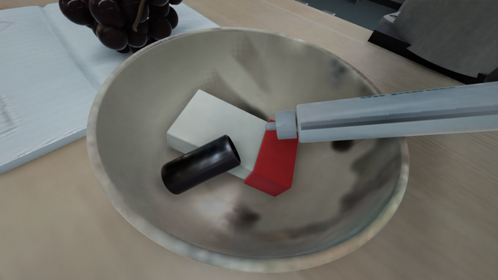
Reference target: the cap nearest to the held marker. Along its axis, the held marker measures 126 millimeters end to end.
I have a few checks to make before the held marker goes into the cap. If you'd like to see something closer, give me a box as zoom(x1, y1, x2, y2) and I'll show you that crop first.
zoom(160, 30, 390, 260)
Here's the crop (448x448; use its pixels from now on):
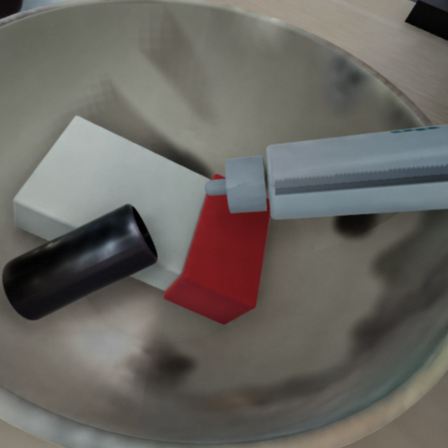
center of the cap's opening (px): (144, 231)
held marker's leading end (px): (204, 188)
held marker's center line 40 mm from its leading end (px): (421, 168)
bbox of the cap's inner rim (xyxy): [131, 206, 157, 257]
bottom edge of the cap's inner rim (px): (157, 257)
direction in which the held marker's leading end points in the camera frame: [-0.96, 0.07, 0.26]
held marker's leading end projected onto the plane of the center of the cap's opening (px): (137, 221)
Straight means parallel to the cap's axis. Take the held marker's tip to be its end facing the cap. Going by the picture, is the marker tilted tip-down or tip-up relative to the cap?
tip-up
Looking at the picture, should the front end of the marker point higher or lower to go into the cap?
lower
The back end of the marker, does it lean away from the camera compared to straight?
No
